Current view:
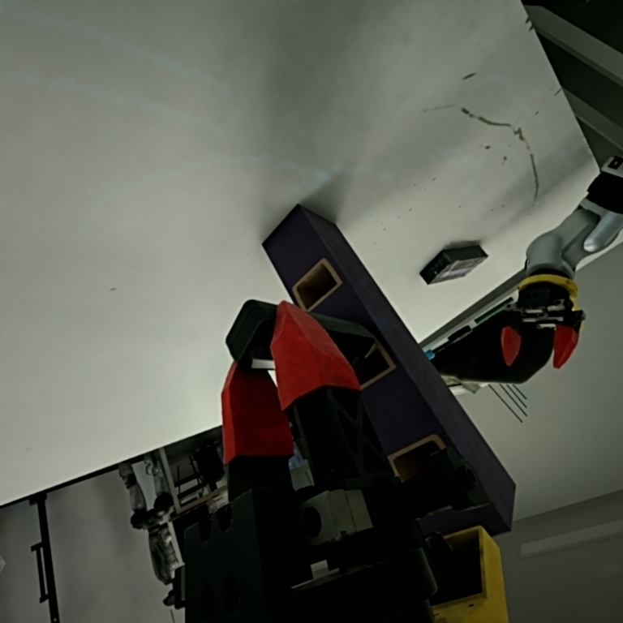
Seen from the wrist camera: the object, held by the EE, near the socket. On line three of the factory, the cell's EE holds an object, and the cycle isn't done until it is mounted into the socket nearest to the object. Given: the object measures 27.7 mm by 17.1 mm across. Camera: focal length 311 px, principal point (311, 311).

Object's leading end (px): (357, 347)
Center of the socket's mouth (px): (361, 365)
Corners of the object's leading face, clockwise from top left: (359, 323), (377, 339), (355, 371), (339, 354)
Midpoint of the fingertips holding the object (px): (267, 324)
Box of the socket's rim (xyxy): [336, 338, 389, 391]
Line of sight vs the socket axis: 27 degrees
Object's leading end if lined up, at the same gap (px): (359, 366)
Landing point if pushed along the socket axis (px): (360, 347)

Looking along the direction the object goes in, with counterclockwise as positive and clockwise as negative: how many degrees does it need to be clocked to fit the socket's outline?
-19°

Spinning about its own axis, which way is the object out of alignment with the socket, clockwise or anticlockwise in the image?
It's out anticlockwise.

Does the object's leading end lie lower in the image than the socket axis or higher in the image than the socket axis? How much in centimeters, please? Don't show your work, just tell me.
Higher, 1.2 cm

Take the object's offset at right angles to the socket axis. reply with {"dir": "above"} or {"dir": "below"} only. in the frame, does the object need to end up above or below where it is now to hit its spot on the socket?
{"dir": "below"}

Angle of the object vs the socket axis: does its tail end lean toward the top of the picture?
Yes

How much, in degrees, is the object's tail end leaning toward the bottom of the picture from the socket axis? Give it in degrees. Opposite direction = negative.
-7

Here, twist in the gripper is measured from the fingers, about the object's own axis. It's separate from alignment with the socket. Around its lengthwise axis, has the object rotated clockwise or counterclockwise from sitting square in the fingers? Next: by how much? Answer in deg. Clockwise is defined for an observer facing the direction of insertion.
Counterclockwise, 18 degrees

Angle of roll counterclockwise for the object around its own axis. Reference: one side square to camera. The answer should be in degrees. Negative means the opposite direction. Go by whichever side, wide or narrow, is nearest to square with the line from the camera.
-32

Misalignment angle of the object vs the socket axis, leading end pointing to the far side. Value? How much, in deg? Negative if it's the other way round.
-6
